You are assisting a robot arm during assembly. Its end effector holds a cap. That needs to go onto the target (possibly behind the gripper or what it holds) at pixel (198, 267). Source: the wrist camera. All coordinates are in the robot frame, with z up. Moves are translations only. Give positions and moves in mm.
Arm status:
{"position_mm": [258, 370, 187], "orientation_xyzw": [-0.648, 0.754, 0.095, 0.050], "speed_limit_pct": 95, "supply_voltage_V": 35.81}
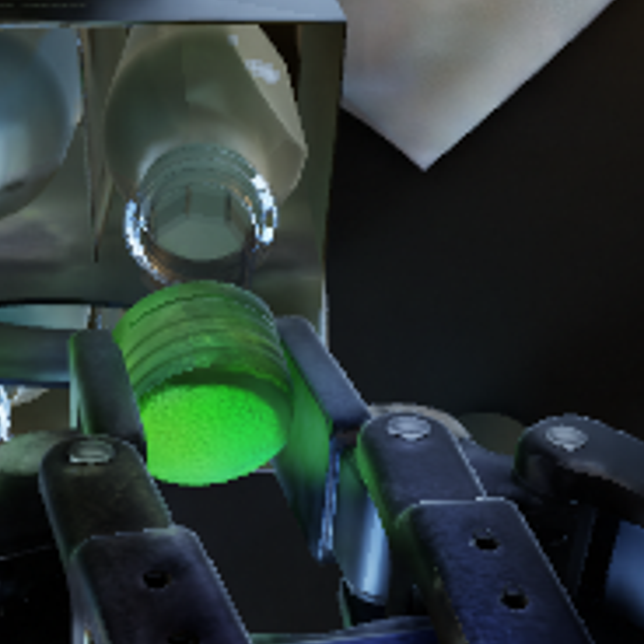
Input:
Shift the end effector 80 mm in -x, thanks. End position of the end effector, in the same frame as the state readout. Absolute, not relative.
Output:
[178, 370, 187]
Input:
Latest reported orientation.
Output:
[-0.648, 0.754, 0.095, 0.050]
